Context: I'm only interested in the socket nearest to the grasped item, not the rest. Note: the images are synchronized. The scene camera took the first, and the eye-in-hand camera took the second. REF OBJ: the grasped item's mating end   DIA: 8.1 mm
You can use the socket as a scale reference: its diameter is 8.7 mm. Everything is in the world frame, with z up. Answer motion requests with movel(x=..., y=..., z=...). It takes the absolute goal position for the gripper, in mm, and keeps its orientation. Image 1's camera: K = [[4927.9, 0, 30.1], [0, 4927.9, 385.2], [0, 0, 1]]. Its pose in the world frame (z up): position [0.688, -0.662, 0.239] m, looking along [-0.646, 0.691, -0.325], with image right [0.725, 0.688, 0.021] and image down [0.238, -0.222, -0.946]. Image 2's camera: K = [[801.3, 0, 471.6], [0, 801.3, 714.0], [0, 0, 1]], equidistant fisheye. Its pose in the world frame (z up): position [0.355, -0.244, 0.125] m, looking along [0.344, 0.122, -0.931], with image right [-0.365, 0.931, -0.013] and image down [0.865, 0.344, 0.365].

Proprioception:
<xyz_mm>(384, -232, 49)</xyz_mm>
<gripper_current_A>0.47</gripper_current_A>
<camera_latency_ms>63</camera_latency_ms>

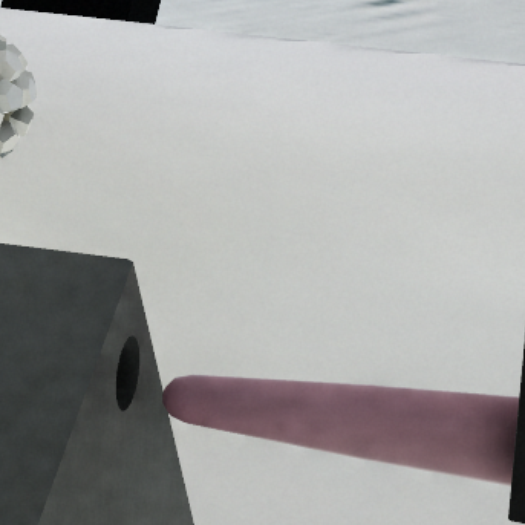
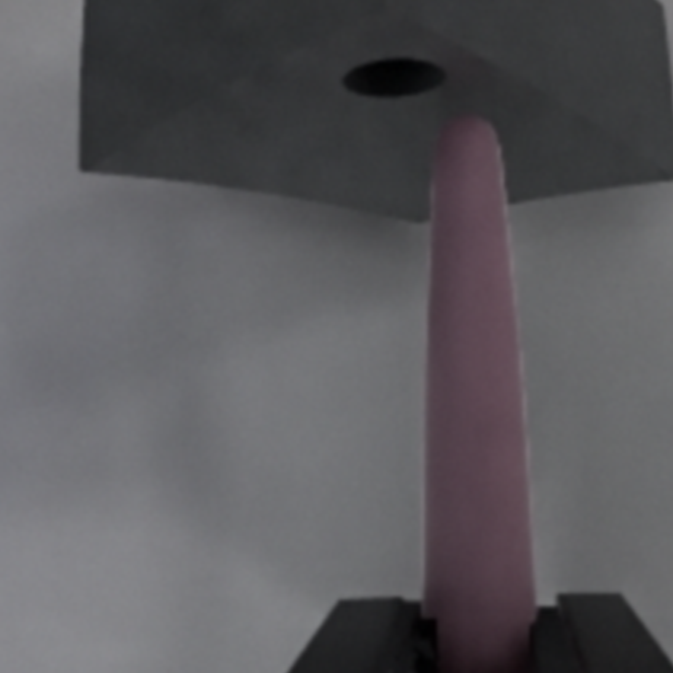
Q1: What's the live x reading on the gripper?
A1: 384
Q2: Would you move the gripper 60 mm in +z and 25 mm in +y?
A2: movel(x=384, y=-207, z=109)
